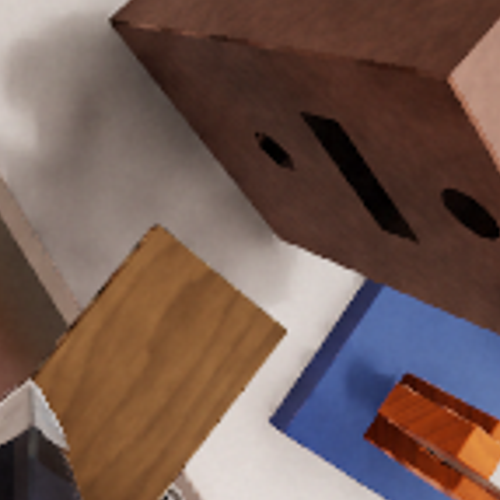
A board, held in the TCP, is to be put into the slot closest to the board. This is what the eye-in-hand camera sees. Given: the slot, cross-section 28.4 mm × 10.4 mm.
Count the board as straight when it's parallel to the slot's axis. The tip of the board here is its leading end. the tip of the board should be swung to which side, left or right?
right
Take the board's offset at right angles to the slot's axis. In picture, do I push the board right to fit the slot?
Yes
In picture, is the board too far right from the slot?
No
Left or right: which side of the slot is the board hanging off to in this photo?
left
